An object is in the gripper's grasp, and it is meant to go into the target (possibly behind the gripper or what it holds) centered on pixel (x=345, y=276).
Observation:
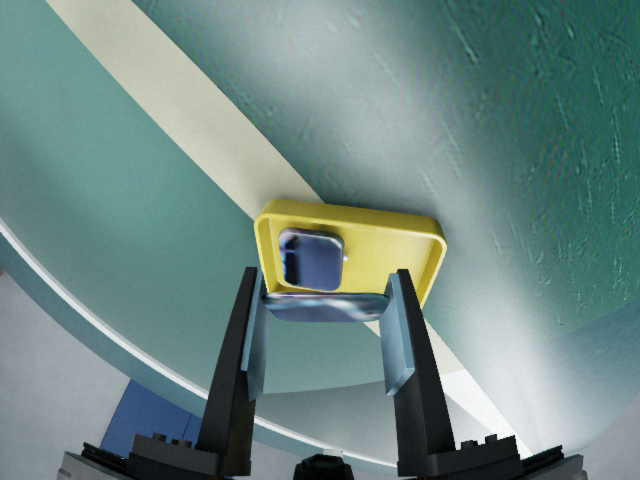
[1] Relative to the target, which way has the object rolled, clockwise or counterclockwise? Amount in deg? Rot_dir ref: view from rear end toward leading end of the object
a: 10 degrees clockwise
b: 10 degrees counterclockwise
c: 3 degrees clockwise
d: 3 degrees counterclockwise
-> d
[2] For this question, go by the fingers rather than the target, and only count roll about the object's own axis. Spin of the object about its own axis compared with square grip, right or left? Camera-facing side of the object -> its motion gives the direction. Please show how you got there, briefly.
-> Across its leading end, its midline runs from (270, 305) to (384, 305)
Square in the fingers, that would run from (269, 304) to (383, 307)
So it's rolled about 5° left
=> Left
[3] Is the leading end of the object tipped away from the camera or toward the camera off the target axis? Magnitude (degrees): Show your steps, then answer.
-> Leading end at (326, 306)
10 mm back along its center line: (326, 331)
If it were straight, that would be at (322, 327)
The difference has a component of 4.4 px away from the camera
At about 1.35 px/mm, that's 4.4 / 1.35 = 3.3 mm
Its rear end leans asin(3.3 / 10) = 19° that way, so its leading end points toward the camera
=> 19 degrees toward
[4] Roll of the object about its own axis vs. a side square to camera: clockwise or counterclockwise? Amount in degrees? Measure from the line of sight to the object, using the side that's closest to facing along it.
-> 4 degrees counterclockwise
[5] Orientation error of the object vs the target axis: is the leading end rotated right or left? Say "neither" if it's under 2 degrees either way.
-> Left
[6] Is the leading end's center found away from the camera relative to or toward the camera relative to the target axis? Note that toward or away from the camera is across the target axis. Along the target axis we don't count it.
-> Toward
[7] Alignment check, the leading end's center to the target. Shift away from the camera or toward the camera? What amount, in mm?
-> 19.9 mm away
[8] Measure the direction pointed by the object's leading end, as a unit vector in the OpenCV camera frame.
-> [0.03, -0.87, 0.49]
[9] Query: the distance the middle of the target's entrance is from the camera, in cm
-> 15.2 cm
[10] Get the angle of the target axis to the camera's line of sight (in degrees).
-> 48
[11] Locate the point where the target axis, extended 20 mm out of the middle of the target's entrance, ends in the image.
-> (340, 307)
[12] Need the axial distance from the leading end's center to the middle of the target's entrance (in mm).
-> 35.3
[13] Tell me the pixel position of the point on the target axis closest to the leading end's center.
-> (335, 334)
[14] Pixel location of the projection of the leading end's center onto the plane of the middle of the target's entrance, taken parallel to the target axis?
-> (338, 246)
